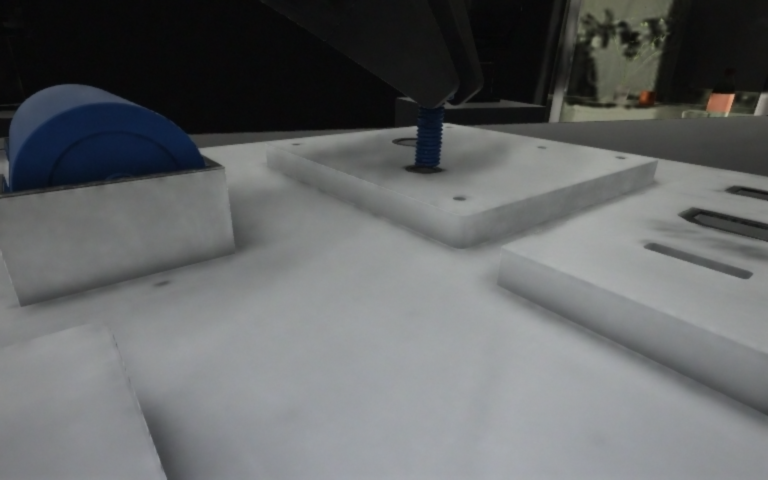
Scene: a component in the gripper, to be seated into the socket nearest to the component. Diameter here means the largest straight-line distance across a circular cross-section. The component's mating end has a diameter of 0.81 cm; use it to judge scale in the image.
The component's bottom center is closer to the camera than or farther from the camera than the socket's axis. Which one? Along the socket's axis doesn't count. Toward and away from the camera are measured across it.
closer
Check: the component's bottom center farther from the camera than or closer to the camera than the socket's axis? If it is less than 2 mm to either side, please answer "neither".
closer
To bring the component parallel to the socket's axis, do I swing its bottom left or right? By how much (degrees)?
1° right
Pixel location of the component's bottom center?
x=427, y=164
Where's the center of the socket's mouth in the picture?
x=423, y=169
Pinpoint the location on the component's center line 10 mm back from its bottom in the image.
x=429, y=132
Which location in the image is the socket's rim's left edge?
x=409, y=168
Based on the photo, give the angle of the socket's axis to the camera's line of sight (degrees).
77
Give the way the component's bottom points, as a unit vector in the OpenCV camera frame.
[-0.04, 0.92, 0.38]
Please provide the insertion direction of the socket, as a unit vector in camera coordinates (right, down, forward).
[-0.02, 0.92, 0.39]
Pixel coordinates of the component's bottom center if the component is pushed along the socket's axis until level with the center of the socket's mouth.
x=426, y=172
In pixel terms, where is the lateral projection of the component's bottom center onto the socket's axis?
x=423, y=161
